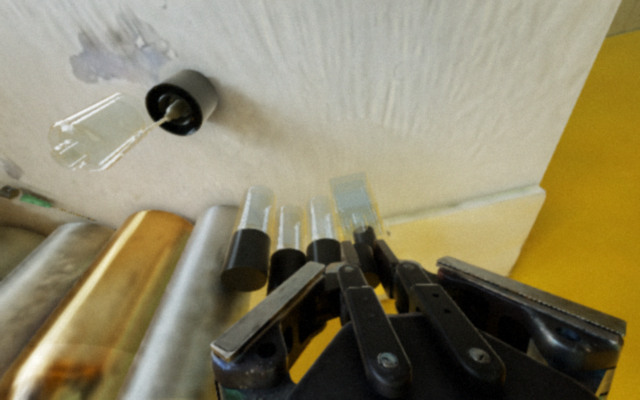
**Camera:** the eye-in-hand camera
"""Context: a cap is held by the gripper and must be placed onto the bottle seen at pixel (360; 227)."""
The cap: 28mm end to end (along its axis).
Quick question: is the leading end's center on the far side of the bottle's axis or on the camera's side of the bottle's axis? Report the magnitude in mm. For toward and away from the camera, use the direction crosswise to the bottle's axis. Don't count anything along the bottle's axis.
5.8 mm to the far side
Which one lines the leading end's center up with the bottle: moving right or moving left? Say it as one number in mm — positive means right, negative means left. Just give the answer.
5.6
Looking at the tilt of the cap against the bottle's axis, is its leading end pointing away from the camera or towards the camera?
Away
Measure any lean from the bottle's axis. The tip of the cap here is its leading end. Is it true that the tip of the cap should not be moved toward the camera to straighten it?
No
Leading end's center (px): (358, 252)
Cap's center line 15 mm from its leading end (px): (362, 267)
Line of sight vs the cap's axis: 46°
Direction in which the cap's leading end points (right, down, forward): [-0.04, -0.53, 0.85]
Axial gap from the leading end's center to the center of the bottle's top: 18.0 mm
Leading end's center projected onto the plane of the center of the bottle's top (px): (354, 234)
